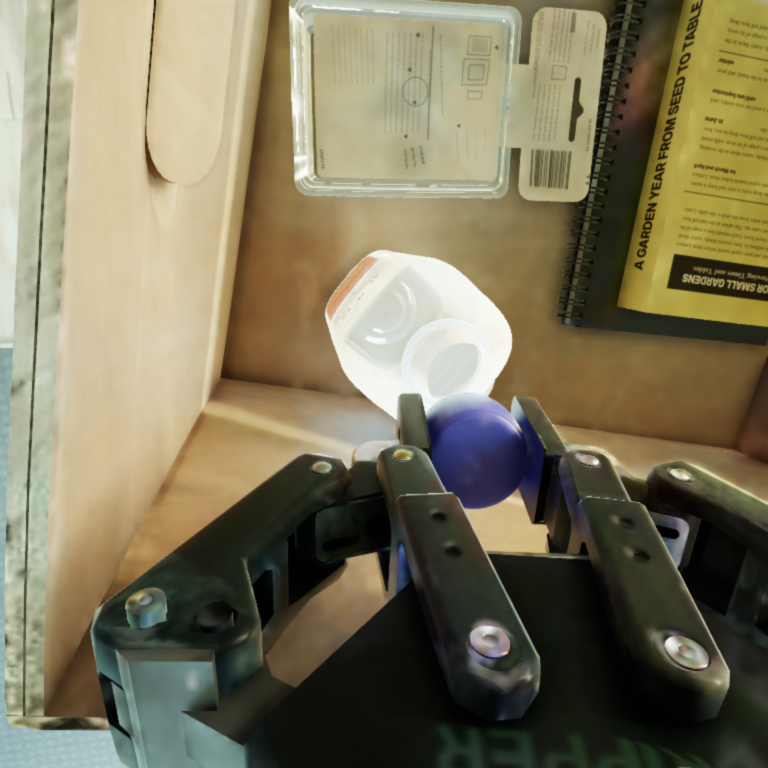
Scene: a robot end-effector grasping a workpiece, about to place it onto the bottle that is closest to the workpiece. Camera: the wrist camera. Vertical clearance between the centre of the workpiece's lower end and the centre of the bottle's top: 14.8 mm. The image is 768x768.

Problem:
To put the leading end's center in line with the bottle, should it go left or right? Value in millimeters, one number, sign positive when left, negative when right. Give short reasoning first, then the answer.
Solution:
Leading end at x=464, y=437, bottle at x=461, y=377
Gap along the axis ≈ 14.8 mm
Pushed straight on, it lands at x=451, y=421
Its miss has a component of 8.7 px left
Scale that way ≈ 2.94 px/mm
Offset = 8.7 / 2.94 = 3.0 mm
So: -3.0
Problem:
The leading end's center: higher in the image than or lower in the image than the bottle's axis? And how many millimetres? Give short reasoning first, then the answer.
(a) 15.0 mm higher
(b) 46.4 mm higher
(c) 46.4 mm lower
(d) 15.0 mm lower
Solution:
Leading end at x=464, y=437, bottle at x=461, y=377
Gap along the axis ≈ 14.8 mm
Pushed straight on, it lands at x=451, y=421
Its miss has a component of 43.6 px down in the image
Scale that way ≈ 2.91 px/mm
Offset = 43.6 / 2.91 = 15.0 mm
So: d
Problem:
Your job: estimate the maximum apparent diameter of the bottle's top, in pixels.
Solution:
71 px
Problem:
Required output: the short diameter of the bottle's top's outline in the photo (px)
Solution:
65 px
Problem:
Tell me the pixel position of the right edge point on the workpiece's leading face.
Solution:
x=512, y=436
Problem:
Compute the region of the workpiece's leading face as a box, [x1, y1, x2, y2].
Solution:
[417, 390, 512, 481]
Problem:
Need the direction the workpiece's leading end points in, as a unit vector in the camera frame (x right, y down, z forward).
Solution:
[0.00, -0.22, 0.98]
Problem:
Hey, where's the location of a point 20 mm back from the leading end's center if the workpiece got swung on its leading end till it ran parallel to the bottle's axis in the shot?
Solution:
x=485, y=462
